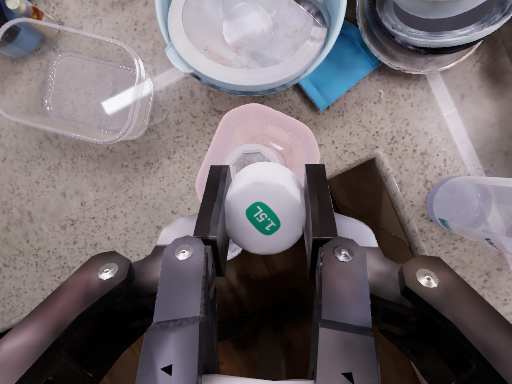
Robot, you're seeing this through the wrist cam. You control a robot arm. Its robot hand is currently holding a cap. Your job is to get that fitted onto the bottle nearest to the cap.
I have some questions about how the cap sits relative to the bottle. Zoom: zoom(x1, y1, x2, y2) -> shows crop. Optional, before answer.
zoom(190, 140, 320, 270)
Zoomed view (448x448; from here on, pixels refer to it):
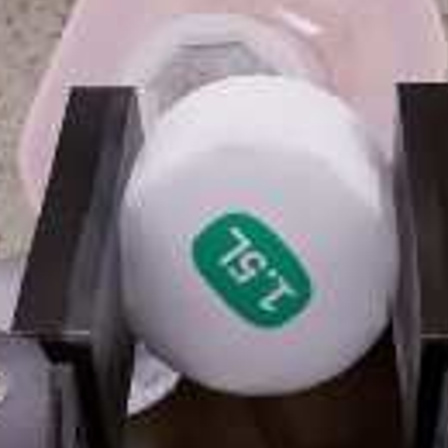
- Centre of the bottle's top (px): x=216, y=114
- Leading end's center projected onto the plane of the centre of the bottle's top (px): x=264, y=178
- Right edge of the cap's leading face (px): x=395, y=202
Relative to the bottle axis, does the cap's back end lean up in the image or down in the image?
Down
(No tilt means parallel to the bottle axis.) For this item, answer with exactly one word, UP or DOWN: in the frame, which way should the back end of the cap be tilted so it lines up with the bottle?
UP
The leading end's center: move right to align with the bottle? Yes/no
No
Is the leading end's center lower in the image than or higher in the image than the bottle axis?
Lower
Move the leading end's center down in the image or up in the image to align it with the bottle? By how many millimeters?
Up, 9 mm
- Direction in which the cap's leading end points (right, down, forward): [0.07, -0.32, 0.94]
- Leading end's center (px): x=262, y=201
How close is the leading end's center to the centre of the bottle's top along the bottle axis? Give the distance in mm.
Hard to tell from nearly end-on: probably 24 to 40 mm. A look from the side would help.
